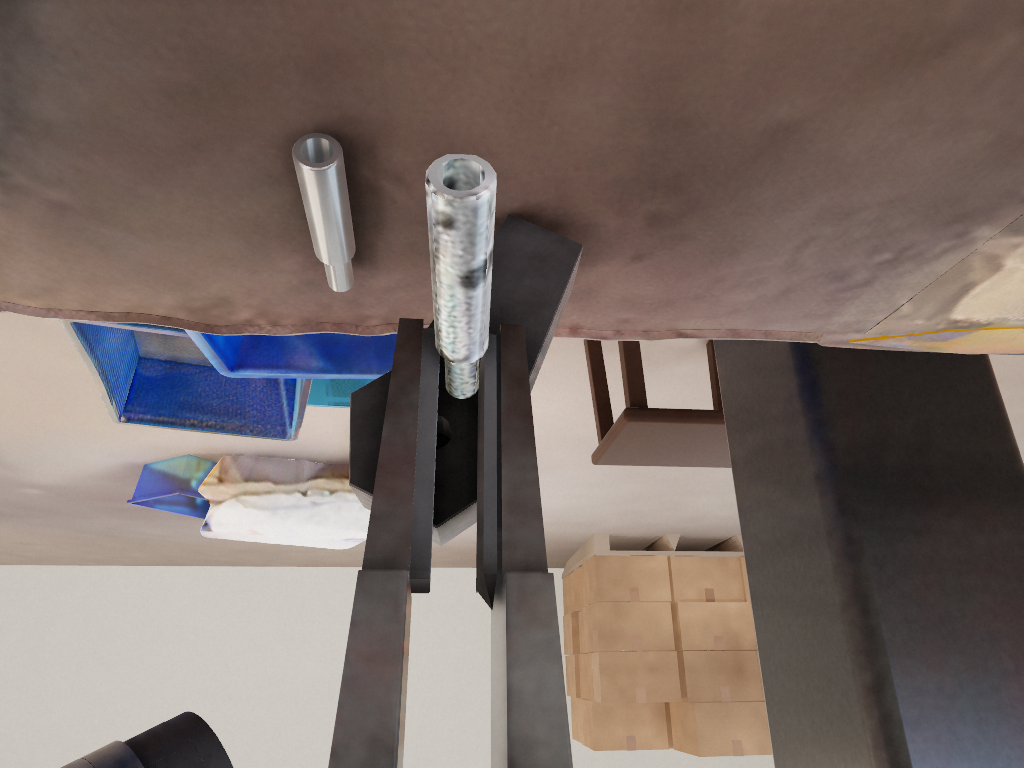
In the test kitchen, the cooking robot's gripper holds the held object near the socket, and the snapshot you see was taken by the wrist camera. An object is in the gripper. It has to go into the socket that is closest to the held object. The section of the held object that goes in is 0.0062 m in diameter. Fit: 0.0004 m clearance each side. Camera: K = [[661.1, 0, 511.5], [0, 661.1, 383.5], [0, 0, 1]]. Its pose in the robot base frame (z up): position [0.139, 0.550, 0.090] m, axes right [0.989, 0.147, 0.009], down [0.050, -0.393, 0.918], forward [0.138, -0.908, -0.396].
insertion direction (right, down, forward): [-0.05, 0.40, 0.92]
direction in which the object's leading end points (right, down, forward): [-0.06, 0.53, 0.84]
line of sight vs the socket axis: 20°

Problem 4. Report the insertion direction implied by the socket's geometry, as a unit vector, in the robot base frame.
[0.09, -1.00, 0.00]

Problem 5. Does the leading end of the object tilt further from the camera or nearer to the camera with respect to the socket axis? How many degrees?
9° nearer

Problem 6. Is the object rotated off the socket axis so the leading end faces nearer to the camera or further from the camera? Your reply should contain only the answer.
nearer
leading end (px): x=462, y=386

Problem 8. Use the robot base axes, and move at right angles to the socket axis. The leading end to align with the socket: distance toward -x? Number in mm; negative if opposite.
+5

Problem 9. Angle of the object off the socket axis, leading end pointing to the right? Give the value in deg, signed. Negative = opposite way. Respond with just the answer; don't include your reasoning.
-2

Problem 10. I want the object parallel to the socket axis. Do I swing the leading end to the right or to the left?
right

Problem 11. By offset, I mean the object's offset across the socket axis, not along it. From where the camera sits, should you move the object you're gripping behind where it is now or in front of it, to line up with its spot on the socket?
In front

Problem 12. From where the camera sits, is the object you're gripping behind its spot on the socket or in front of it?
Behind
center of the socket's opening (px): x=433, y=431
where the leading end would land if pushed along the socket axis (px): x=462, y=395
